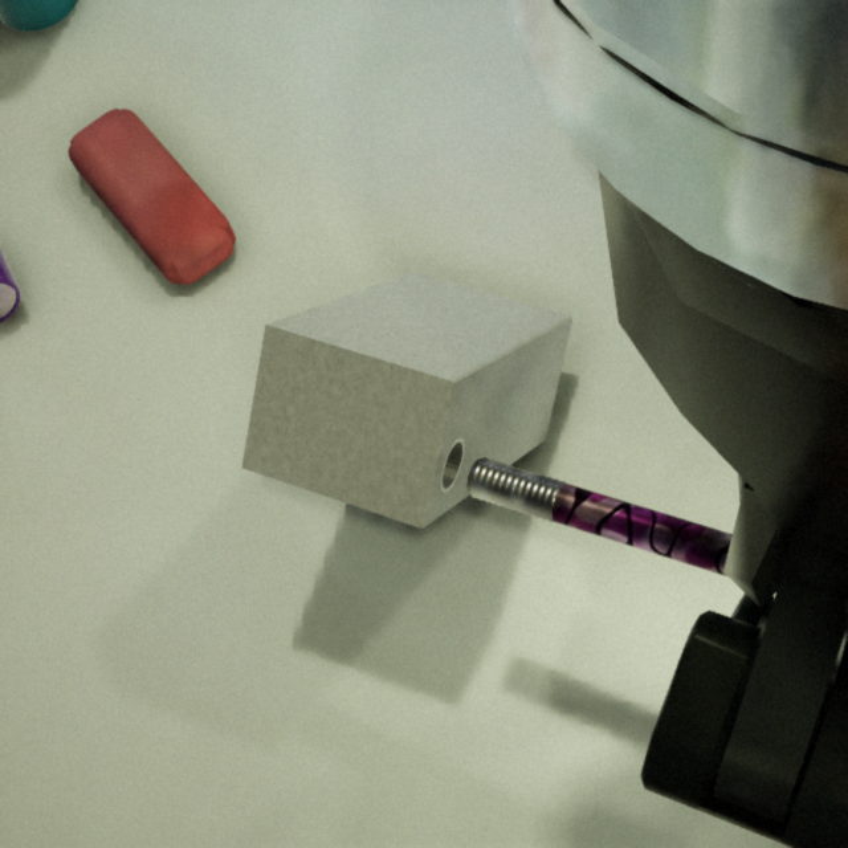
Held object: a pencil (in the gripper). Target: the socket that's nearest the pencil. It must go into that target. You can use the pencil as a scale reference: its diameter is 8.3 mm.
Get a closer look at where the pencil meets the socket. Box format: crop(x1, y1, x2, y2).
crop(390, 350, 640, 600)
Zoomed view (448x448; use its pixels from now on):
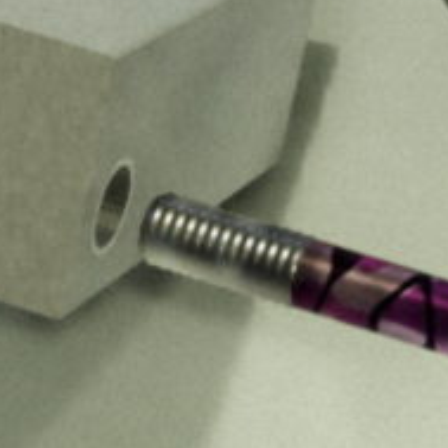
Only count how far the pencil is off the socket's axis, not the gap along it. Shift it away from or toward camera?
Away
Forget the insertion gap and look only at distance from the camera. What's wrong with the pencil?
Too close to the camera.
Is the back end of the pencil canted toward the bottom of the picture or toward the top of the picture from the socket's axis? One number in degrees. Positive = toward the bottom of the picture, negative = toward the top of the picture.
0
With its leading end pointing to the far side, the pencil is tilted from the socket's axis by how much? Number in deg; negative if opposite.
5
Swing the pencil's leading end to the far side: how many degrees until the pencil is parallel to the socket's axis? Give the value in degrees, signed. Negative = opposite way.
-5
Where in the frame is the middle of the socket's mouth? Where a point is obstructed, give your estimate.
(112, 206)
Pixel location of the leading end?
(152, 226)
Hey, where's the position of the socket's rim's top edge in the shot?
(126, 165)
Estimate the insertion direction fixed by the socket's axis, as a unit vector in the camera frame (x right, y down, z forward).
[-0.91, -0.28, 0.31]
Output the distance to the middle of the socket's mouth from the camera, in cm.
34.5 cm
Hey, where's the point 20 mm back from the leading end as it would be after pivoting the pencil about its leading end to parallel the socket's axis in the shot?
(320, 280)
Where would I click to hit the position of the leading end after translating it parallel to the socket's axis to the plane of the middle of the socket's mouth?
(98, 208)
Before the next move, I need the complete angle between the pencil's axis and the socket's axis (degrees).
5
